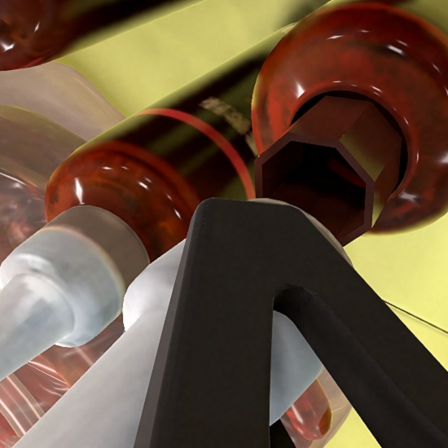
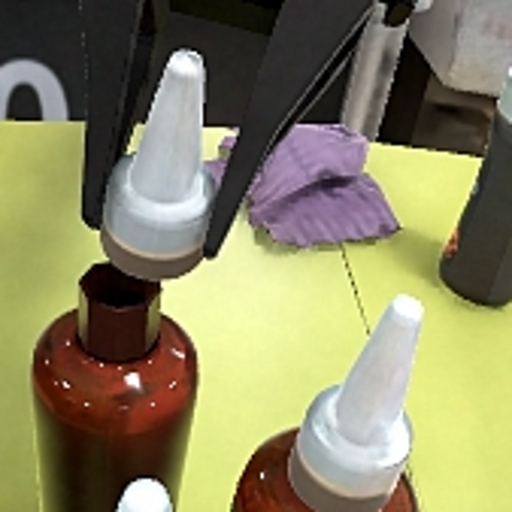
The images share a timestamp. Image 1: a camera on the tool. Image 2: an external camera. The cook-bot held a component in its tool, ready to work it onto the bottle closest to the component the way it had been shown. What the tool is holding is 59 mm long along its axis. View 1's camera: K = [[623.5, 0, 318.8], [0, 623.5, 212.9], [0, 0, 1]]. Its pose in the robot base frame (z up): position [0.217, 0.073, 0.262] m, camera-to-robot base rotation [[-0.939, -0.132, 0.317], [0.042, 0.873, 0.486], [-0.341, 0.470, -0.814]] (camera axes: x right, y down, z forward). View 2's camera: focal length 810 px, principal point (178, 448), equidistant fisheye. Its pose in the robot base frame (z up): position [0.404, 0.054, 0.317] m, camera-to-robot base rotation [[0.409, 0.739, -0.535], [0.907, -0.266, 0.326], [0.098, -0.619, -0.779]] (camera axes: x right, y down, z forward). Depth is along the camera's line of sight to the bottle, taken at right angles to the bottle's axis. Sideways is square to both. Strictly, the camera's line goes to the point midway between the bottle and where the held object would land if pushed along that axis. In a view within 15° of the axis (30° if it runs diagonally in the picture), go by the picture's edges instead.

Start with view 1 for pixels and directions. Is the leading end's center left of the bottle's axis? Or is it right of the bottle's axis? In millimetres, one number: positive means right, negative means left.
+4.5
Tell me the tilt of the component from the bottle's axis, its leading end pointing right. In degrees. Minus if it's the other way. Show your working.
Leading end at (284, 278)
30 mm back along its center line: (146, 401)
If it were straight, that would be at (185, 421)
The difference has a component of 42.7 px left
At about 8.45 px/mm, that's 42.7 / 8.45 = 5.1 mm
Its back end leans asin(5.1 / 30) = 10° that way, so its leading end points right
Final answer: +10
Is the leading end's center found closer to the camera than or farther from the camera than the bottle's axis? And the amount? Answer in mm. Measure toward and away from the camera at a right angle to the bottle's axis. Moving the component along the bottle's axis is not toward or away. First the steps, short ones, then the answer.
View 1: leading end at (284, 278), bottle at (312, 194)
View 2: leading end at (153, 240), bottle at (120, 284)
Let g be the gap along the axis, d the offset away from view 1's camera, and s the offset to the right in view 1
s ≈ 4.5 mm
In view 1 it looks 13.1 mm out along the axis: 0.57 g + 0.82 d - 0.03 s = 13.1
In view 2 it looks 11.9 mm out along the axis: 0.76 g - 0.11 d + 0.63 s = 11.9
Solving: g = 13.0 mm, d = 7.1 mm
Final answer: farther, 7.1 mm
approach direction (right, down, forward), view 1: [0.34, -0.47, 0.81]
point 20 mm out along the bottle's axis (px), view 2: (124, 224)
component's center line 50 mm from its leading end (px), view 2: (180, 88)
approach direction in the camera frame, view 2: [-0.10, 0.62, 0.78]
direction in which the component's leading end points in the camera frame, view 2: [-0.14, 0.47, 0.87]
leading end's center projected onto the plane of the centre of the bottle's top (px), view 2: (149, 278)
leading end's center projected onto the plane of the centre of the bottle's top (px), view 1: (313, 237)
